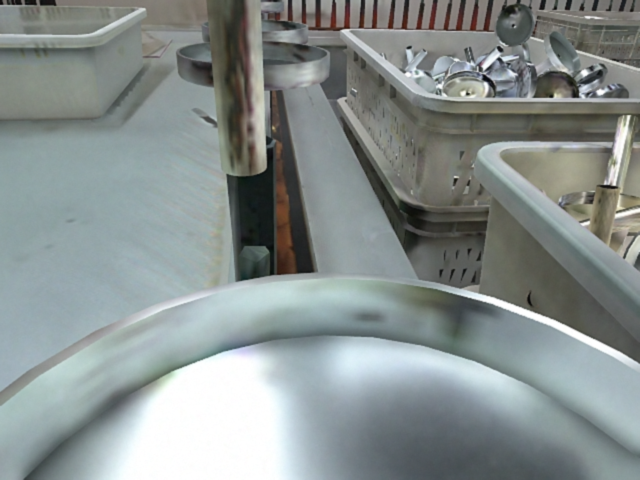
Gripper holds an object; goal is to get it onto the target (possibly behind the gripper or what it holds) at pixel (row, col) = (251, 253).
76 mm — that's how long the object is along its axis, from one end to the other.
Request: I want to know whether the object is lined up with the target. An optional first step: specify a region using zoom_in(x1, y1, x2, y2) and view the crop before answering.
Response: zoom_in(120, 50, 380, 310)
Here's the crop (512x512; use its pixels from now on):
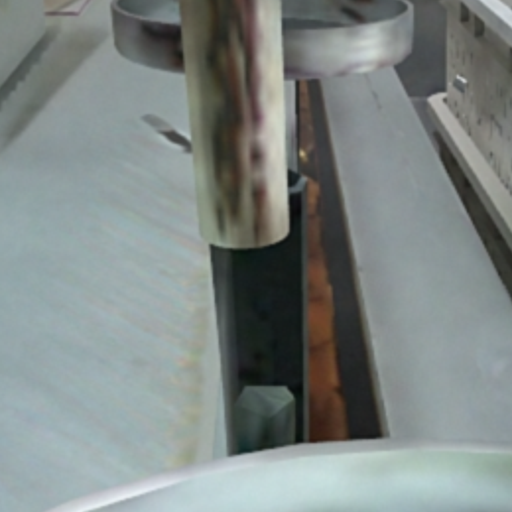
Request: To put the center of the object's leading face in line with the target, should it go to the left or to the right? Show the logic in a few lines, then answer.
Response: Bottom at [244, 230], target at [263, 396]
Gap along the axis ≈ 22.3 mm
Pushed straight on, it lands at [251, 370]
Its miss has a component of 10.8 px to the left
Scale that way ≈ 6.85 px/mm
Offset = 10.8 / 6.85 = 1.6 mm
Answer: Right
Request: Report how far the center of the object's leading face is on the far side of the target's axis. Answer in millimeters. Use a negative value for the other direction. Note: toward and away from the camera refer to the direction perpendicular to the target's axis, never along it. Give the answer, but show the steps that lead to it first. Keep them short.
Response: Bottom at [244, 230], target at [263, 396]
Gap along the axis ≈ 22.3 mm
Pushed straight on, it lands at [251, 370]
Its miss has a component of 26.2 px further from the camera
Scale that way ≈ 3.37 px/mm
Offset = 26.2 / 3.37 = 7.8 mm
Answer: +7.8
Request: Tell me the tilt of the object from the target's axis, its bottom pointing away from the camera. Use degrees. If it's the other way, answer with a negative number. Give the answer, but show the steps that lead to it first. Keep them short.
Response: If it were straight, the object would be seen about 69° from end-on
It's seen about 68° from end-on
Its tail end leans 69 - 68 = 1° nearer to the camera, so its bottom points further from the camera
Answer: +1
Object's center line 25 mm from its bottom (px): [232, 45]
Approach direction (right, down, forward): [-0.03, 0.87, 0.49]
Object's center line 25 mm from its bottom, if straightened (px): [235, 44]
